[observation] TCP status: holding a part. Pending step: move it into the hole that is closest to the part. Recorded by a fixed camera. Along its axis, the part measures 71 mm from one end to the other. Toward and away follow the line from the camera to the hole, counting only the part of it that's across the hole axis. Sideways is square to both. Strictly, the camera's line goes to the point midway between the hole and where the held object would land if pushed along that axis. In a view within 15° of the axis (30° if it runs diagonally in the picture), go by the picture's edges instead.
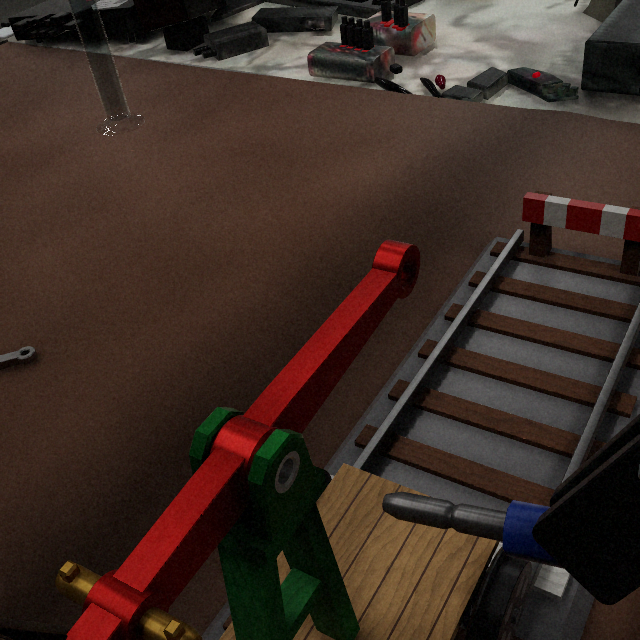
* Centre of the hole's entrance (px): [287, 472]
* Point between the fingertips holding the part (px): [582, 543]
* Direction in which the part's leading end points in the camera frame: [-0.89, -0.08, 0.46]
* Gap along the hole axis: 29 mm
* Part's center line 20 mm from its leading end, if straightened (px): [458, 531]
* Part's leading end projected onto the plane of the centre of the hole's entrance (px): [290, 464]

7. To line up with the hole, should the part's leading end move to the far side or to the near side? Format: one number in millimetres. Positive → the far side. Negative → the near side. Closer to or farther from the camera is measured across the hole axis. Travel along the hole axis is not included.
0

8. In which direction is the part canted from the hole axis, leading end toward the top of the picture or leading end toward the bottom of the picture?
Down

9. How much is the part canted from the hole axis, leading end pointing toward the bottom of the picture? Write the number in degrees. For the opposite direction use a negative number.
10

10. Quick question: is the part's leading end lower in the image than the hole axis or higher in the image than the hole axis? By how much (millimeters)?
2 mm higher

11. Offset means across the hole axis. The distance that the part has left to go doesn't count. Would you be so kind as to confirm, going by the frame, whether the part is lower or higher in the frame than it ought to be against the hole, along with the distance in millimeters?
Higher, 2 mm
